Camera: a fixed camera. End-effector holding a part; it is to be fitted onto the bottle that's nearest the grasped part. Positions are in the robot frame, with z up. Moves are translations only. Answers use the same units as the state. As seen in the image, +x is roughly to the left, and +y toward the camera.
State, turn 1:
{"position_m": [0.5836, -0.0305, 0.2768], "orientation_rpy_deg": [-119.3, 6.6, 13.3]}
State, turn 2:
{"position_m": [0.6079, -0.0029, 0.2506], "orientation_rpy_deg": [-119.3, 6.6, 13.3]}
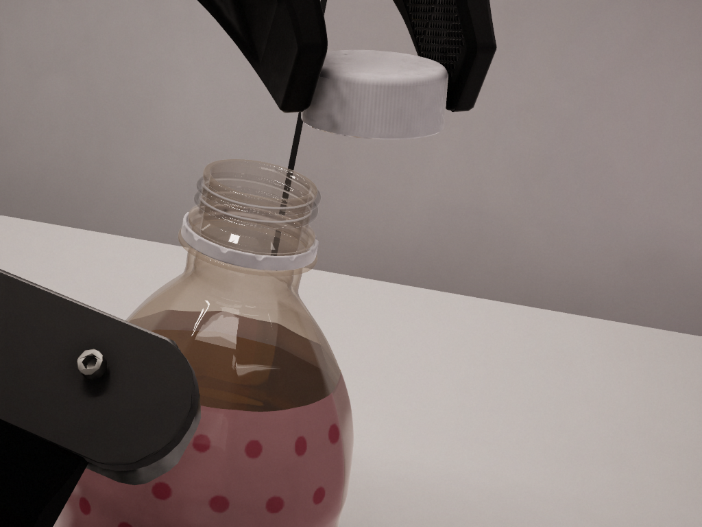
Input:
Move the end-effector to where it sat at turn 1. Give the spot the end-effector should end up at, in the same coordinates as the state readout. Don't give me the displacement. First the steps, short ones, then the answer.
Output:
Now at [0.6079, -0.0029, 0.2506]
Move by [-0.0243, -0.0276, 0.0262]
x: 0.6079 - 0.0243 = 0.5836
y: -0.0029 - 0.0276 = -0.0305
z: 0.2506 + 0.0262 = 0.2768
Final answer: [0.5836, -0.0305, 0.2768]
